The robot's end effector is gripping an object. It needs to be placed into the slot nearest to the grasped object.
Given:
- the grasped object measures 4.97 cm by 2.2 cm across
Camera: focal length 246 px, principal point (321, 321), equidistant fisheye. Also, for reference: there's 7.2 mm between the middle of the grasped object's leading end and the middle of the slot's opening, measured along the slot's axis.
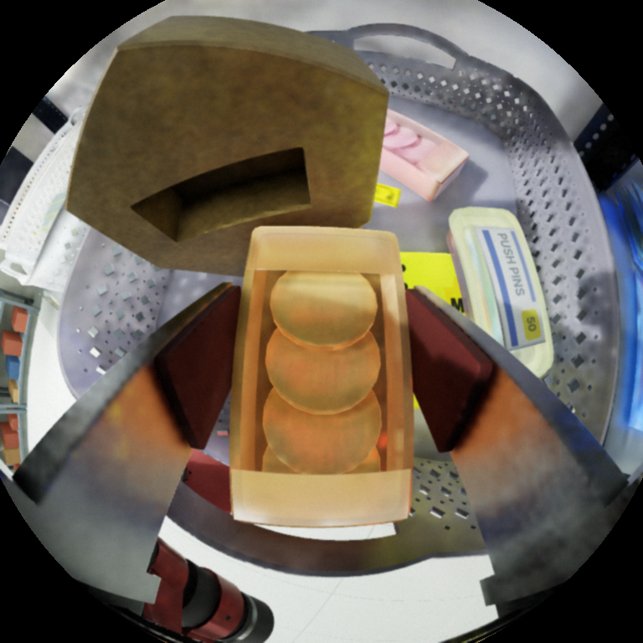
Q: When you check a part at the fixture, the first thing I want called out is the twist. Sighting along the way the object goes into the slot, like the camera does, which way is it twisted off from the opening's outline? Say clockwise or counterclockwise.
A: clockwise
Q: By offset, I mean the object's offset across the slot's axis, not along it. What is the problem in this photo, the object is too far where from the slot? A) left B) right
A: B
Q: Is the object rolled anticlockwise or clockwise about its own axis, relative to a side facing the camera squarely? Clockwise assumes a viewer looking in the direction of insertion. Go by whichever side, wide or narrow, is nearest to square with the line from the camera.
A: Clockwise
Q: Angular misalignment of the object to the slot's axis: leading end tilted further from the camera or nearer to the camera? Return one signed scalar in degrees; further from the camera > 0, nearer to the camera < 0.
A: 6
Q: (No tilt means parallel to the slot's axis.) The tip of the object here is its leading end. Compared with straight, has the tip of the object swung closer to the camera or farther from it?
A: farther
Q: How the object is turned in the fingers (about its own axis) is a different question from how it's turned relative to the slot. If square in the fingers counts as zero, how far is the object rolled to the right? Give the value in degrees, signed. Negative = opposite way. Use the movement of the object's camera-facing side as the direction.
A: 2
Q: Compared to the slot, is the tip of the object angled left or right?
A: Right.
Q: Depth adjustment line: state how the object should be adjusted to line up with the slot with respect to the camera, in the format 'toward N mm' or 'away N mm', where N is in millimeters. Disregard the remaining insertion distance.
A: toward 21 mm
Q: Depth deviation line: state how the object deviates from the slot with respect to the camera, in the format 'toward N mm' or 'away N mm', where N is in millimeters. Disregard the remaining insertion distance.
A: away 21 mm
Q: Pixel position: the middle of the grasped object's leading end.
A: (324, 244)
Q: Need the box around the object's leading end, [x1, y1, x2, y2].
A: [254, 225, 395, 263]
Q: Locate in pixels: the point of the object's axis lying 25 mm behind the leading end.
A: (323, 307)
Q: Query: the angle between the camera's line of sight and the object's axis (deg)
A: 54 degrees
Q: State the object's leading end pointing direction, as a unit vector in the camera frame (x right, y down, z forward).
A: [0.01, -0.95, 0.32]
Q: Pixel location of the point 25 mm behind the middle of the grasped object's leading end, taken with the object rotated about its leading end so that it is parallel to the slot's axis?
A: (334, 309)
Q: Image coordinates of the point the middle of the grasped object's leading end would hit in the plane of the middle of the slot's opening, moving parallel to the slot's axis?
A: (321, 228)
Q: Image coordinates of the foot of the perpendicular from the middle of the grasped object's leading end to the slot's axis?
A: (220, 220)
